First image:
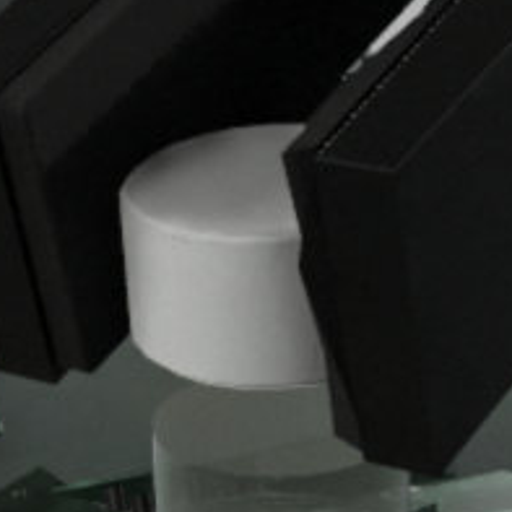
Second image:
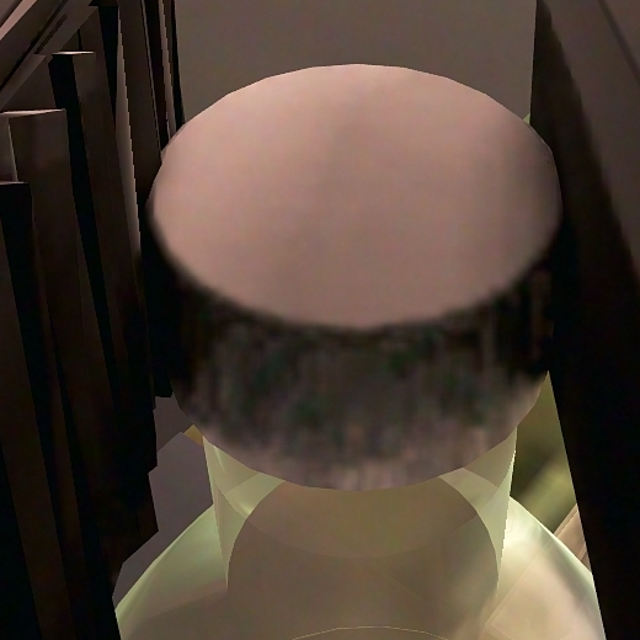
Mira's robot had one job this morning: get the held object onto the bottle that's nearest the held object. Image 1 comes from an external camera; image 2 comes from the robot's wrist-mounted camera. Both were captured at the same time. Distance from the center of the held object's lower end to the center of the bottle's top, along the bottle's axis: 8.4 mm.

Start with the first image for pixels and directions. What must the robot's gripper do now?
It's lined up and straight, so slide it straight on.
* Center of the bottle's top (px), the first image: (279, 419)
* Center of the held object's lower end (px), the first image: (279, 328)
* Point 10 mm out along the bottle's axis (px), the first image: (276, 311)
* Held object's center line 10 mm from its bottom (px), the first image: (272, 219)
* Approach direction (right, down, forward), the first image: [0.05, 0.91, 0.42]
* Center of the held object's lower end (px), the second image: (358, 341)
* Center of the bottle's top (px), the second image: (360, 418)
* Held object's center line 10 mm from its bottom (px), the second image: (357, 228)
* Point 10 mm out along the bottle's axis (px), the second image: (359, 323)
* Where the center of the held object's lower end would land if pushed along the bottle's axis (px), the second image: (359, 420)
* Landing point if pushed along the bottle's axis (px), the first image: (281, 419)
